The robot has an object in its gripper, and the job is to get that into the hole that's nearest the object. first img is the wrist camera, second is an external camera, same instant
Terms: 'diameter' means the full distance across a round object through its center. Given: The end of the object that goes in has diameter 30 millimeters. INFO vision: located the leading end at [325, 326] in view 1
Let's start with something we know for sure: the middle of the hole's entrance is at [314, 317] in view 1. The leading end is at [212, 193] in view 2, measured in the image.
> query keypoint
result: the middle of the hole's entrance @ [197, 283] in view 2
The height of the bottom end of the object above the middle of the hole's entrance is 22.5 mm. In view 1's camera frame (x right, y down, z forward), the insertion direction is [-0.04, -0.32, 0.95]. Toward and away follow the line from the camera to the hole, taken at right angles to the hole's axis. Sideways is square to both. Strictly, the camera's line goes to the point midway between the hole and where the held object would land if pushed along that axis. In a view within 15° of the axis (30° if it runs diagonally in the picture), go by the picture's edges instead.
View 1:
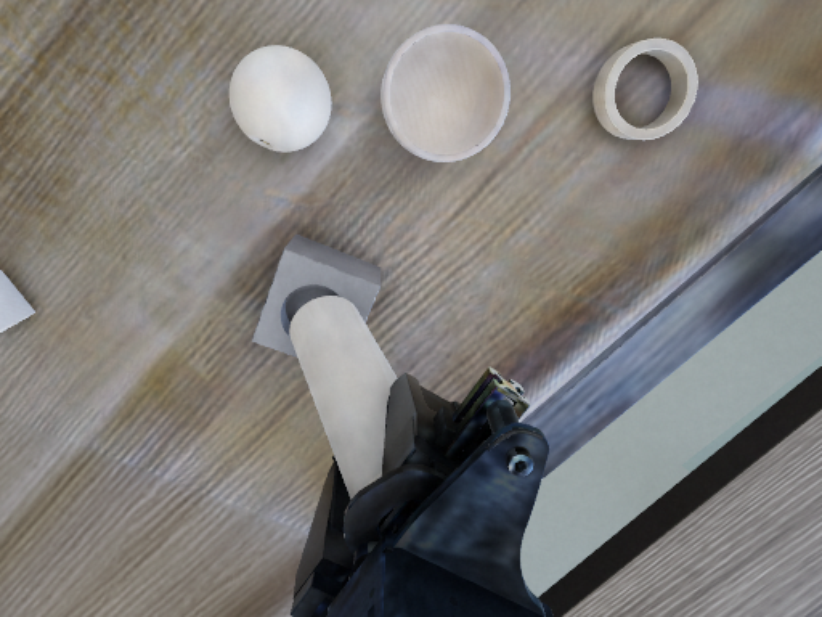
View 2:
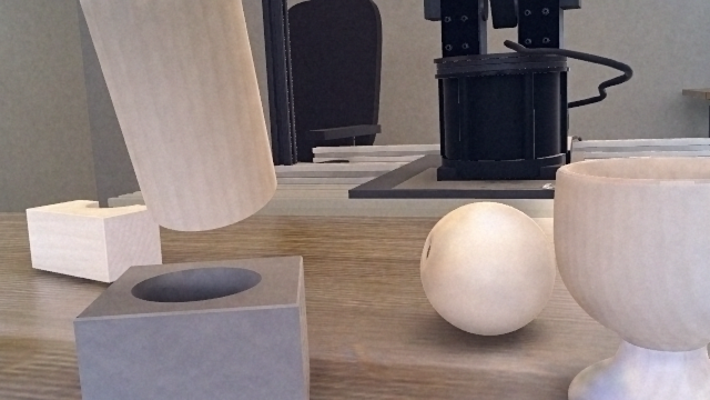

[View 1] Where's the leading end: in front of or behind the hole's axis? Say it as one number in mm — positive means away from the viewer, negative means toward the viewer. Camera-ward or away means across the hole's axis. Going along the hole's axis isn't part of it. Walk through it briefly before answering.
View 1: leading end at [325, 326], hole at [314, 317]
View 2: leading end at [212, 193], hole at [197, 283]
Let g be the gap along the axis, d the offset away from view 1's camera, and s the offset to the right in view 1
s ≈ 5.8 mm
In view 1 it looks 2.2 mm out along the axis: 0.36 g + 0.93 d - 0.03 s = 2.2
In view 2 it looks 20.1 mm out along the axis: 0.97 g + 0.03 d - 0.25 s = 20.1
Solving: g = 22.4 mm, d = -6.1 mm
Answer: -6.1

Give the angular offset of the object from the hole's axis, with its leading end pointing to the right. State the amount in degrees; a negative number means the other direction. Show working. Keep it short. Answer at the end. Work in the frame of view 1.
Leading end at [325, 326]
50 mm back along its center line: [362, 404]
If it were straight, that would be at [309, 379]
The difference has a component of 58.5 px to the right
At about 2.95 px/mm, that's 58.5 / 2.95 = 19.8 mm
Its back end leans asin(19.8 / 50) = 23° that way, so its leading end points to the left
Answer: -23

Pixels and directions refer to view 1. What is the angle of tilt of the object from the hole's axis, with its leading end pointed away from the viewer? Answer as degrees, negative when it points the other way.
-7
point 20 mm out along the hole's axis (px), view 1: [308, 333]
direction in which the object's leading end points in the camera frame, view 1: [-0.38, -0.51, 0.77]
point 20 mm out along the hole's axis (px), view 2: [190, 202]
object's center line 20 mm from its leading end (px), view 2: [192, 115]
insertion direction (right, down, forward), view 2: [0.05, 0.99, 0.15]
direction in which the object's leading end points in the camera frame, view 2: [0.11, 0.83, 0.54]
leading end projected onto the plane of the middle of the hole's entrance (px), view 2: [220, 287]
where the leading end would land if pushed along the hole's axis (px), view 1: [330, 309]
